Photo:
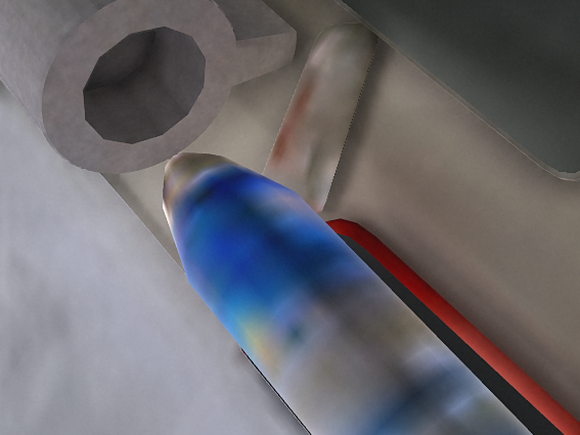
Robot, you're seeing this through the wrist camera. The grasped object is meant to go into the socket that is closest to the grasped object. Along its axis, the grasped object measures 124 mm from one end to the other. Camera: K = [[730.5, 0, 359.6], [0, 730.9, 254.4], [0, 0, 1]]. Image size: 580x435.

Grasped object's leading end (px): [178, 165]
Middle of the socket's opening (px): [147, 88]
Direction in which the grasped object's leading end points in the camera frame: [-0.64, -0.65, 0.41]
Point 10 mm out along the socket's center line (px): [175, 119]
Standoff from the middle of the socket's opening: 1.5 cm
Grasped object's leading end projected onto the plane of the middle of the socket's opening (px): [137, 117]
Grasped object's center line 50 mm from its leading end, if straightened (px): [348, 360]
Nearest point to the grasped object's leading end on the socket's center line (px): [190, 136]

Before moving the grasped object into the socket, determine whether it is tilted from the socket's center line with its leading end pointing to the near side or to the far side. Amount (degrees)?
0°

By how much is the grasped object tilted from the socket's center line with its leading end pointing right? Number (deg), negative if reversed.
-1

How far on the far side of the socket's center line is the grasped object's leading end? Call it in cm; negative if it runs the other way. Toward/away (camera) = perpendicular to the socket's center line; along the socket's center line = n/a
0.4

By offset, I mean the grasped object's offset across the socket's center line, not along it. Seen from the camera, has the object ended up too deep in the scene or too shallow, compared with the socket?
Too deep
